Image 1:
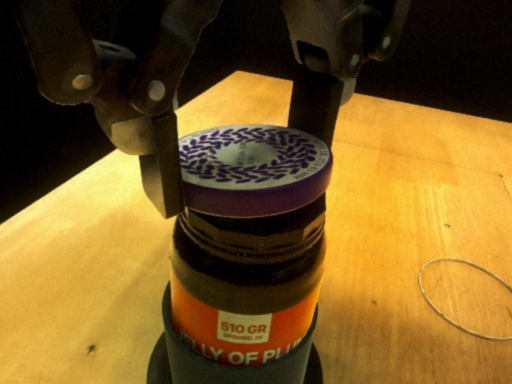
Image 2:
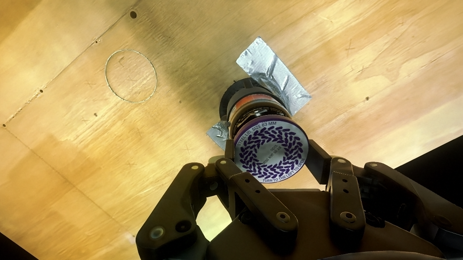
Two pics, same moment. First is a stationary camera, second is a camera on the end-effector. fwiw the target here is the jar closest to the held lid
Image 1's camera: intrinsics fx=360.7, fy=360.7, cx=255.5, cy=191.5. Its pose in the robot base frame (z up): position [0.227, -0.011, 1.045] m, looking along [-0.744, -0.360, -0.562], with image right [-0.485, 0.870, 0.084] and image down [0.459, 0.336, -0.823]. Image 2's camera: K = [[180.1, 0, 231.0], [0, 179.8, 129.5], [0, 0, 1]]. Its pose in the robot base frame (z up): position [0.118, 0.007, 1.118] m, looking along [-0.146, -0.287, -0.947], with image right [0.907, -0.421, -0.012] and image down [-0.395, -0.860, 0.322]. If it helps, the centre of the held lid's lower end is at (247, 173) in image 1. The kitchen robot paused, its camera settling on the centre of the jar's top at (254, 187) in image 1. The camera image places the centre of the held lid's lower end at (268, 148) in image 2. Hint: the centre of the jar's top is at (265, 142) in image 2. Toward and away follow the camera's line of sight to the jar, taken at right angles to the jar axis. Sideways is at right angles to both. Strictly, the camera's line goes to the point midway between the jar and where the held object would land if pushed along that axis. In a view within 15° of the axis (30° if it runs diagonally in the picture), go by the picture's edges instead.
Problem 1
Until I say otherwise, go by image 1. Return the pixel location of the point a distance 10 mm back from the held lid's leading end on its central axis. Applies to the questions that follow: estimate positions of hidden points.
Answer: (246, 150)
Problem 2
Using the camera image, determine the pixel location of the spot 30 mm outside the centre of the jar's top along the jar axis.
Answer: (261, 118)
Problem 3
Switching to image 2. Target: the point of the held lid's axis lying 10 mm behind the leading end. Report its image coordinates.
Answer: (271, 154)
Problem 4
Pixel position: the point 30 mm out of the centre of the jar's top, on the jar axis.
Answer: (272, 158)
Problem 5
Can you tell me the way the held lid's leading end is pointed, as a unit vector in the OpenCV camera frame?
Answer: [-0.01, -0.45, 0.89]
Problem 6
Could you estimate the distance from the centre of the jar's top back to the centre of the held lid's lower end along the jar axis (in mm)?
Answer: 5
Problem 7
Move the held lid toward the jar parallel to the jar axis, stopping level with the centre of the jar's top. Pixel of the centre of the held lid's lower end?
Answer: (267, 145)
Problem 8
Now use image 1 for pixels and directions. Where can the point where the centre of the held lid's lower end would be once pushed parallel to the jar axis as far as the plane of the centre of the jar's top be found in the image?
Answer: (246, 184)
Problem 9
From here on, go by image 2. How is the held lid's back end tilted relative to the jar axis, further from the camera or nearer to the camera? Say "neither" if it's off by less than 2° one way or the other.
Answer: further
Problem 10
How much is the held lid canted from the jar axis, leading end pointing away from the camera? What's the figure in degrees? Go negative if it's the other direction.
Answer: -8
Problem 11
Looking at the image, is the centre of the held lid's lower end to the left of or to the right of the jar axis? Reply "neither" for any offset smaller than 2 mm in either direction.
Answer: neither
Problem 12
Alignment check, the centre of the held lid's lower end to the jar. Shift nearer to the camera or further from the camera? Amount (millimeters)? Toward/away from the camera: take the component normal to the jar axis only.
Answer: 4 mm nearer
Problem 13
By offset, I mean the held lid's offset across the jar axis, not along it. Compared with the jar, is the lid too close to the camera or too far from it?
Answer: Too far
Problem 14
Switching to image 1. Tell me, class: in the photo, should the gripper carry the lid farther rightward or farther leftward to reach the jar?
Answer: It should carry it farther rightward.
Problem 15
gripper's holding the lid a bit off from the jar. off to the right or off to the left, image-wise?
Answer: to the left
